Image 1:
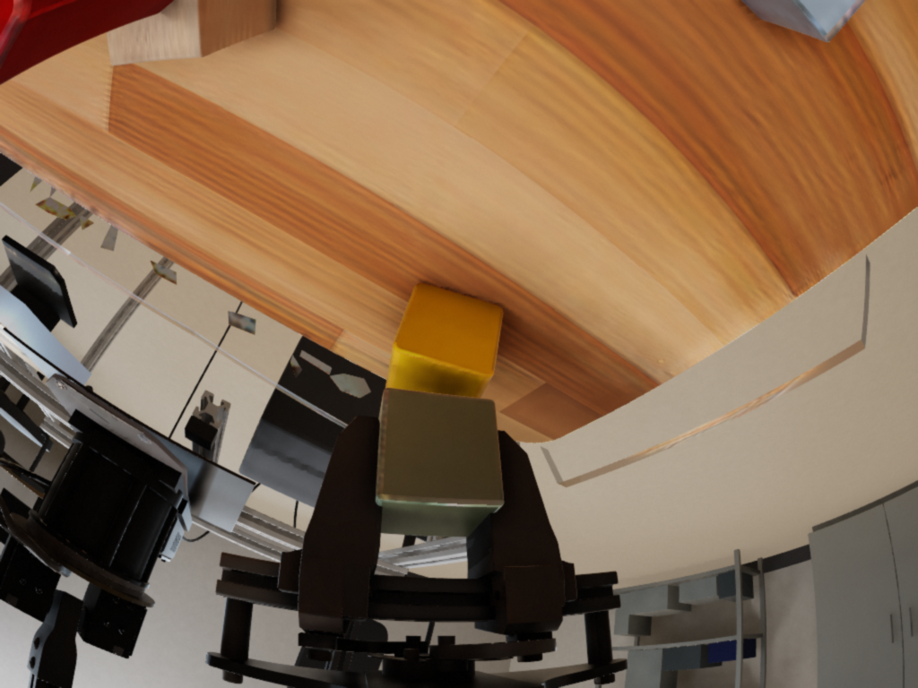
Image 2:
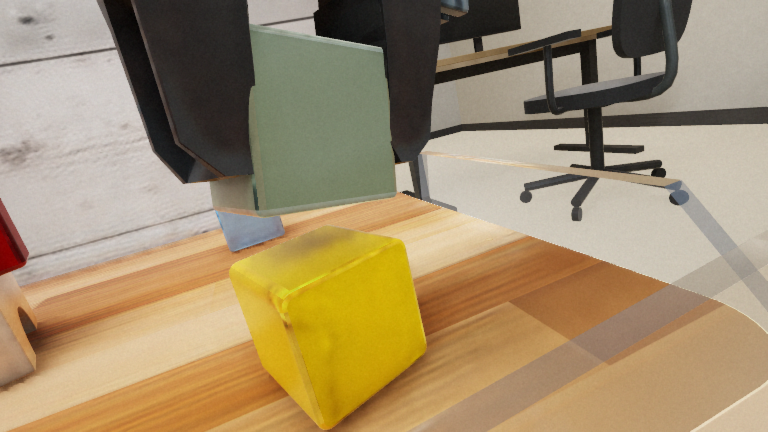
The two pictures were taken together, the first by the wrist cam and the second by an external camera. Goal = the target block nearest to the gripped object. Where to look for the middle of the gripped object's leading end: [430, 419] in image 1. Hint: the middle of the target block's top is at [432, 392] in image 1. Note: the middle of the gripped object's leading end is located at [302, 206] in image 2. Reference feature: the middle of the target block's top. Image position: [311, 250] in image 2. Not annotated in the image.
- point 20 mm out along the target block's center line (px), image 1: [417, 451]
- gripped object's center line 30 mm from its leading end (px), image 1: [431, 521]
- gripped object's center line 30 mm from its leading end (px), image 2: [288, 59]
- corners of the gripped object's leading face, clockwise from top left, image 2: [211, 211], [328, 198], [400, 200], [259, 219]
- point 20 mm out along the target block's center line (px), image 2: [284, 160]
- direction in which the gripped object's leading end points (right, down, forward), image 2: [0.07, 0.99, 0.12]
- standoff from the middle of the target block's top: 9.7 mm
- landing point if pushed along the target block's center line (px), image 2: [314, 247]
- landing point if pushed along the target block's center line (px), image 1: [437, 392]
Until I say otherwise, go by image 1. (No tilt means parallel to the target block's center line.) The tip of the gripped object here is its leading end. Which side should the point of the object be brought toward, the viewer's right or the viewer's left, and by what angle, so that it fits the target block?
The viewer's right, 12°
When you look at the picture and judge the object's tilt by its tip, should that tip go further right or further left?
The tip should go further right.
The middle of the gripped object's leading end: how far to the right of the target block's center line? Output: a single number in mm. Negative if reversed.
1.5
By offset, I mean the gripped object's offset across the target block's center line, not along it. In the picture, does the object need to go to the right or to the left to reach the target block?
It needs to go to the left.
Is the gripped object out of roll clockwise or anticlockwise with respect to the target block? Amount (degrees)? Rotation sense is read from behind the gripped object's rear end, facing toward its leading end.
0°
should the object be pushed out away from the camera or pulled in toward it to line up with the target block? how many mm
pushed out away from the camera, 0.8 mm
